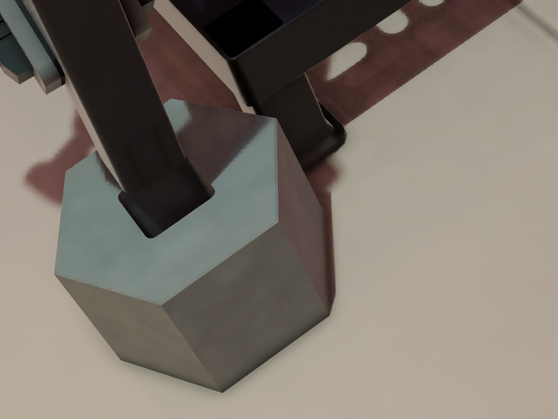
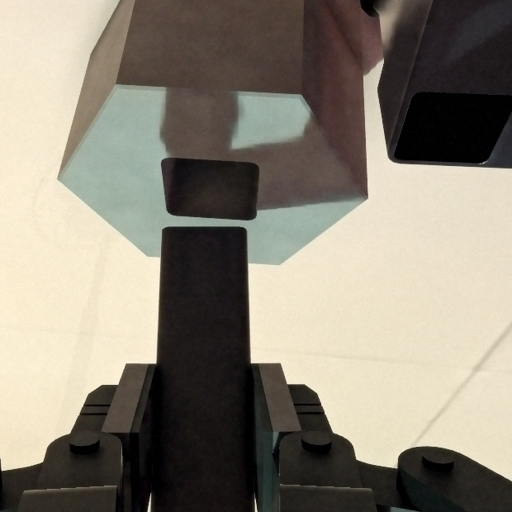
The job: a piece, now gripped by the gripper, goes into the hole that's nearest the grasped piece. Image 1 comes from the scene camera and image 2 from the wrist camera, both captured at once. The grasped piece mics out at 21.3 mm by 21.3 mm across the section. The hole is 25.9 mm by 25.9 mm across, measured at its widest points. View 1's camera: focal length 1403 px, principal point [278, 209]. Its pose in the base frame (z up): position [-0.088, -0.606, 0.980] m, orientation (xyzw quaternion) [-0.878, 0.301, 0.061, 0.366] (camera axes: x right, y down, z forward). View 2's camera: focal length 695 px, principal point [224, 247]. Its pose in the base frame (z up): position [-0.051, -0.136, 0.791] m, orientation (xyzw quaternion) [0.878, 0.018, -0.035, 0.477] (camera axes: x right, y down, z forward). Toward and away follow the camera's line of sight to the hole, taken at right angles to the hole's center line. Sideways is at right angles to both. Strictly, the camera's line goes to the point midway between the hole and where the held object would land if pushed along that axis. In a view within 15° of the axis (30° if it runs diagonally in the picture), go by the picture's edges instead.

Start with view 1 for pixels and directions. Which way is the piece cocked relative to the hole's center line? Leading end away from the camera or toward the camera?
away
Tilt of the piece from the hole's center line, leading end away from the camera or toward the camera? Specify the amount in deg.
3.8° away
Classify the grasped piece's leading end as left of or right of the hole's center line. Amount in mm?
0.1 mm right
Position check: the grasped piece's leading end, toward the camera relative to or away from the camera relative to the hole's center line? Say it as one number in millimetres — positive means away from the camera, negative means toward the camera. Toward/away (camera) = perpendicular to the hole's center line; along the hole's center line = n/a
-0.1
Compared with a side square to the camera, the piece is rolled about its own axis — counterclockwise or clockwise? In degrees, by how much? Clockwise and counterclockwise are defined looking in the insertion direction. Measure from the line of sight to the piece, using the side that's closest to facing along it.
8.1° counterclockwise
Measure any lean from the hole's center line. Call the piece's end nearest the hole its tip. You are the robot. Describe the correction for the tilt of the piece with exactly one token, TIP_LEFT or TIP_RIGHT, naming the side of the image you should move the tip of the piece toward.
TIP_RIGHT
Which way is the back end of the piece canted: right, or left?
It's canted right.
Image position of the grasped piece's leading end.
[142, 157]
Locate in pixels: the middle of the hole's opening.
[165, 194]
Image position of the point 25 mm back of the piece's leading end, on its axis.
[117, 102]
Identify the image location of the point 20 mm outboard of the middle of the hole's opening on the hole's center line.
[140, 153]
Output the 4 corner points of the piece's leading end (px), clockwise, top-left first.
[98, 154], [157, 120], [188, 160], [127, 196]
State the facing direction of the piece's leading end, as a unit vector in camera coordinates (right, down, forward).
[0.22, 0.61, 0.76]
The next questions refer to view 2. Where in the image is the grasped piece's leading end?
[204, 246]
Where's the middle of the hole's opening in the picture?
[210, 190]
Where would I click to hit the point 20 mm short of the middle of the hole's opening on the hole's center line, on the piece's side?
[203, 252]
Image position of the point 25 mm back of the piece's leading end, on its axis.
[204, 337]
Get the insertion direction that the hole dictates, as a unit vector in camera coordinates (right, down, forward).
[0.08, -0.84, 0.54]
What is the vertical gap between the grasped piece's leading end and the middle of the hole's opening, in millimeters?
18.3
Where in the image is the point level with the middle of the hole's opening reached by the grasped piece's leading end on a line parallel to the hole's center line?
[210, 190]
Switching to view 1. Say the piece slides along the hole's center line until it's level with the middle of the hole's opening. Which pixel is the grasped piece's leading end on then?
[166, 194]
